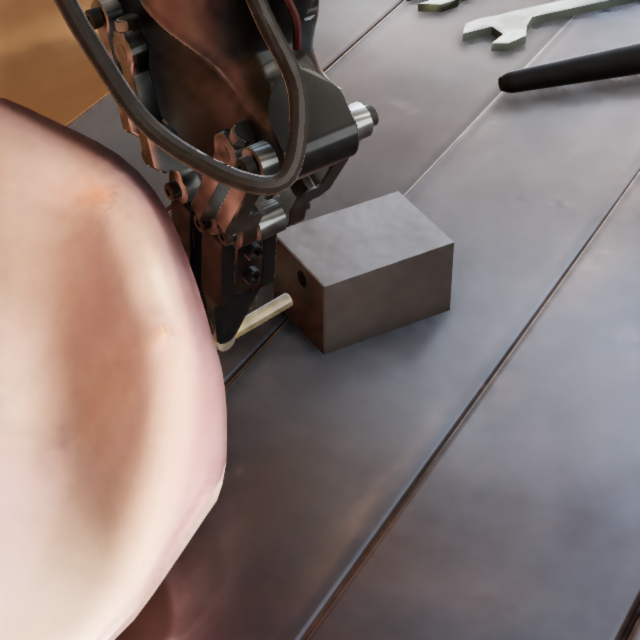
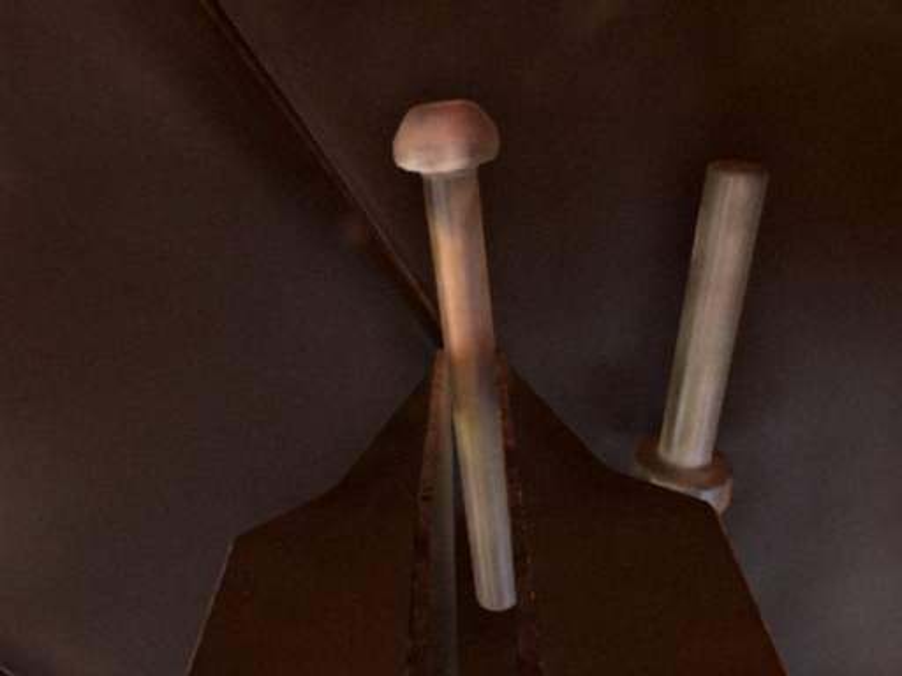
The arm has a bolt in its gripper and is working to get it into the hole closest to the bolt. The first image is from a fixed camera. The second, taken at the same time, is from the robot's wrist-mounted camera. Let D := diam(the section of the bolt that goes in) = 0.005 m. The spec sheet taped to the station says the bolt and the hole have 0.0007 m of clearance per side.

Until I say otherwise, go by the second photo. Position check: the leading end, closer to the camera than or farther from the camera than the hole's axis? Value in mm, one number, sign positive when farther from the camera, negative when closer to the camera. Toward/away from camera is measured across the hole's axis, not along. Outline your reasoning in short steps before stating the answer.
The second photo: leading end at (499, 597), hole at (539, 657)
The first photo: leading end at (289, 298), hole at (301, 278)
Let g be the gap along the axis, d the offset away from the second photo's camera, and s the offset to the right in the second photo
s ≈ -5.2 mm
In the second photo it looks 5.6 mm out along the axis: 0.64 g + 0.77 d + 0.03 s = 5.6
In the first photo it looks 6.2 mm out along the axis: 0.92 g + 0.32 d + 0.21 s = 6.2
Solving: g = 7.5 mm, d = 1.2 mm
Final answer: 1.2

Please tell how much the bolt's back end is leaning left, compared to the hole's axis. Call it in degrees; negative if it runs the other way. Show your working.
Leading end at (499, 597)
50 mm back along its center line: (447, 153)
If it were straight, that would be at (529, 166)
The difference has a component of 88.4 px left
At about 11.52 px/mm, that's 88.4 / 11.52 = 7.7 mm
Its back end leans asin(7.7 / 50) = 9° that way, so its leading end points right
Final answer: 9

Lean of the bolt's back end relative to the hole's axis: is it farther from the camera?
yes
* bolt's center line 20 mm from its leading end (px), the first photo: (240, 327)
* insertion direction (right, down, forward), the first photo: [0.87, -0.31, 0.39]
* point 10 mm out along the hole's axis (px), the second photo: (546, 595)
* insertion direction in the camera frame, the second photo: [-0.02, 0.87, 0.48]
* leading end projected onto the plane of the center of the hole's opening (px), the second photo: (495, 642)
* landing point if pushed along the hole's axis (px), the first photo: (308, 292)

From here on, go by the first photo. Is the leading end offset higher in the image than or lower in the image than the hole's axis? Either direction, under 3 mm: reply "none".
lower
